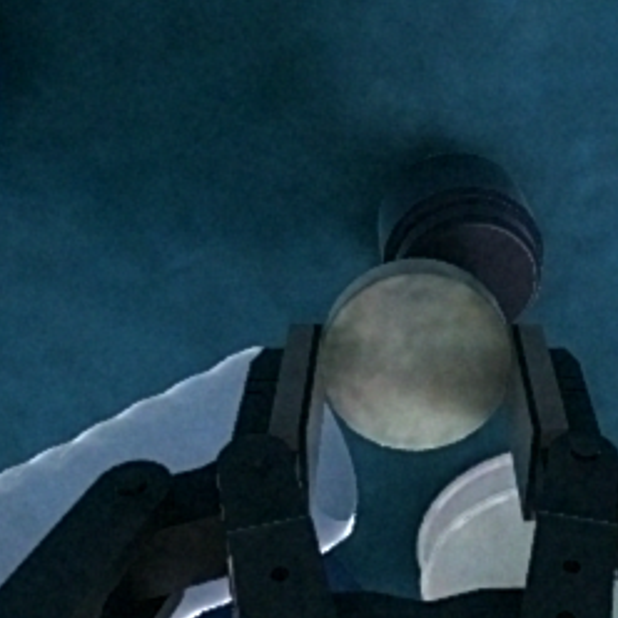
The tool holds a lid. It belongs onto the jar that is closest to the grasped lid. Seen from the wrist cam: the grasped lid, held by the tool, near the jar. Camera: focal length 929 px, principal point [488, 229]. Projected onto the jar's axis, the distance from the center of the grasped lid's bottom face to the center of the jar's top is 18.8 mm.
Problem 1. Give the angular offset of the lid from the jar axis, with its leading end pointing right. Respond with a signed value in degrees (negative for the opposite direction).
2

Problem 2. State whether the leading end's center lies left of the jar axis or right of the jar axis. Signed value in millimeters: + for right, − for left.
-15

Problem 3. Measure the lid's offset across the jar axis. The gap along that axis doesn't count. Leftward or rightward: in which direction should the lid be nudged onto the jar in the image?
Rightward

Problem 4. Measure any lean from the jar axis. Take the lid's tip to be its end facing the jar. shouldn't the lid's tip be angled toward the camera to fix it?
yes

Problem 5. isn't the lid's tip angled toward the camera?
no

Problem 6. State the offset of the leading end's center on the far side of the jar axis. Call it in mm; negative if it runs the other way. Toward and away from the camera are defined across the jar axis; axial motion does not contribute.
0
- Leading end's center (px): [416, 345]
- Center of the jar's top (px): [471, 284]
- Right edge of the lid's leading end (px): [506, 325]
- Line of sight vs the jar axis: 32 deg
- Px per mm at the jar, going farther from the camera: 3.6
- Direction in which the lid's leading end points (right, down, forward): [-0.09, -0.27, 0.96]
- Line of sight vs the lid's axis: 23 deg
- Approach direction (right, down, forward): [-0.16, -0.46, 0.87]
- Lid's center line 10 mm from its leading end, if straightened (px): [420, 372]
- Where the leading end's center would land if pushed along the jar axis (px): [408, 299]
